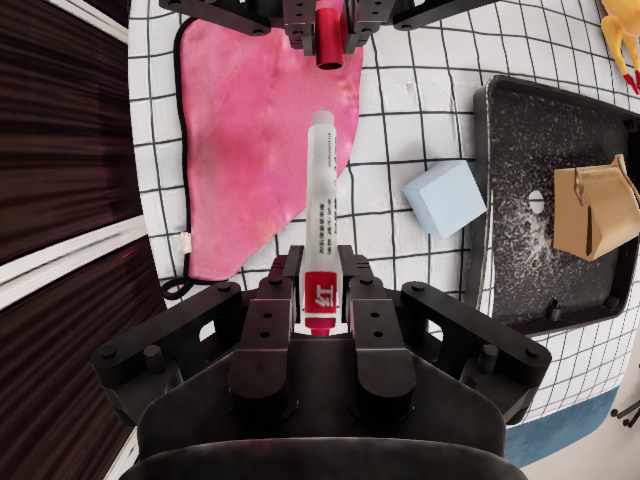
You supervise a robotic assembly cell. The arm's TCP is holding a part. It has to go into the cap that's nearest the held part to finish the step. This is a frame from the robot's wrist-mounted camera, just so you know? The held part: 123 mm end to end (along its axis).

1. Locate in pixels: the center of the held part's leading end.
[322, 108]
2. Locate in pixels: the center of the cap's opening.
[330, 66]
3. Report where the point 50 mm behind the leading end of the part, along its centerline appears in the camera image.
[321, 189]
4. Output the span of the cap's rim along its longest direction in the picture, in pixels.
24 px
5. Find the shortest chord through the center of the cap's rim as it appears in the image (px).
7 px
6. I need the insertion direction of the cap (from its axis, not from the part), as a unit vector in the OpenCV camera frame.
[-0.06, -0.97, -0.24]
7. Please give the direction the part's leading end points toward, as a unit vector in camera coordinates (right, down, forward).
[0.01, -0.98, 0.22]
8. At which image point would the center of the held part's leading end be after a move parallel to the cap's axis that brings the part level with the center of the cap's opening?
[319, 66]
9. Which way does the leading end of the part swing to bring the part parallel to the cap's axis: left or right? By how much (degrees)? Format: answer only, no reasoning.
left, 3°
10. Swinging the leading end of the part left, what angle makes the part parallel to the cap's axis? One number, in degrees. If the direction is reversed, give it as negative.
+3
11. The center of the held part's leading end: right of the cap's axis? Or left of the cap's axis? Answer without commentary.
left
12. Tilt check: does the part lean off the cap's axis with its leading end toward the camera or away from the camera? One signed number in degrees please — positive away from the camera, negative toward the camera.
+26
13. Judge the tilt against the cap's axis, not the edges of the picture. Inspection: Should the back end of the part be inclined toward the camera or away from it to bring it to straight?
The back end should be inclined 26° away from the camera.
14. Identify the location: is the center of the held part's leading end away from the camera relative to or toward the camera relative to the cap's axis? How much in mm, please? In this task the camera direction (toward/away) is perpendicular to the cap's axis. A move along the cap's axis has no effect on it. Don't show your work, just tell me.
toward, 0.7 mm
